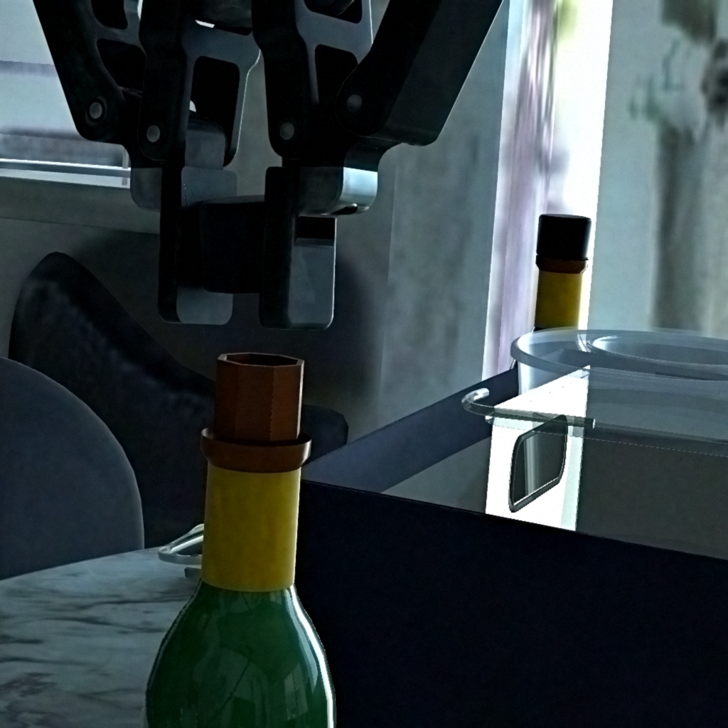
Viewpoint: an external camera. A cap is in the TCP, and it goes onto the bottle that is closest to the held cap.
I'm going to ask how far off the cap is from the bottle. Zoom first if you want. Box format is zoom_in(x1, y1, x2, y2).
zoom_in(110, 160, 410, 460)
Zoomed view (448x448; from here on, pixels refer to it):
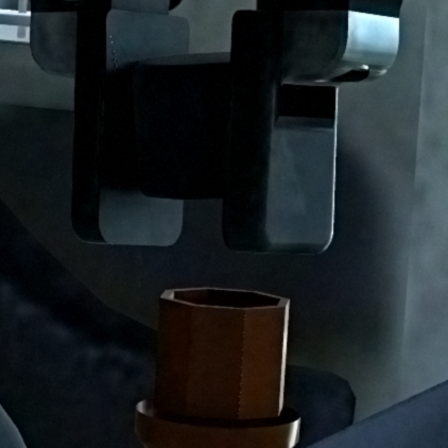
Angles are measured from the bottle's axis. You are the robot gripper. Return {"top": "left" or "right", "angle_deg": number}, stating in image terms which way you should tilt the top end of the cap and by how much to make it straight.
{"top": "right", "angle_deg": 7}
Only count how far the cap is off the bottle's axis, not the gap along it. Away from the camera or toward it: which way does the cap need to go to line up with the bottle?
away
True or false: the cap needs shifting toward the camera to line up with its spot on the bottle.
False
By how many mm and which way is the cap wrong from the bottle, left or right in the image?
1.9 mm left
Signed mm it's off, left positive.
1.9 mm
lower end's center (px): (219, 190)
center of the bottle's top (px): (225, 298)
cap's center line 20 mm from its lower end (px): (212, 67)
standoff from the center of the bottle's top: 0.0178 m
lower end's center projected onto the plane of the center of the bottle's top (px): (213, 299)
